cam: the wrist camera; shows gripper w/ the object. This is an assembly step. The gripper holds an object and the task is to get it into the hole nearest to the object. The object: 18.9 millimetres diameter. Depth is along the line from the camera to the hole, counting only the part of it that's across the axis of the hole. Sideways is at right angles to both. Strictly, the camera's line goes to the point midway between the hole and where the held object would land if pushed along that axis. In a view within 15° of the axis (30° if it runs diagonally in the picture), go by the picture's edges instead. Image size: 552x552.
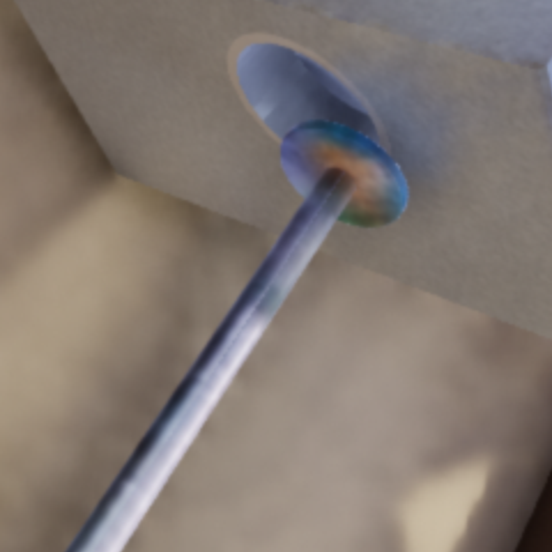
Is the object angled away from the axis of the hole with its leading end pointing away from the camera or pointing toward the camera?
away
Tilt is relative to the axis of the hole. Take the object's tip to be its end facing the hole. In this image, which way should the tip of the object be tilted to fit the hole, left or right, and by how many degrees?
Right, 4 degrees
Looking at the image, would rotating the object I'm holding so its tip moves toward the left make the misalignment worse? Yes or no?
Yes
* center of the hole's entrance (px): (307, 110)
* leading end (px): (346, 170)
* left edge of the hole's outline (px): (239, 53)
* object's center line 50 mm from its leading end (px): (144, 475)
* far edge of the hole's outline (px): (284, 141)
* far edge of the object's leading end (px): (321, 199)
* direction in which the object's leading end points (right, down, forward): [0.44, -0.68, 0.58]
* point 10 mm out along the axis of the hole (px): (265, 159)
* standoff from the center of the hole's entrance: 4.9 mm
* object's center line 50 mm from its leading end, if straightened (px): (106, 466)
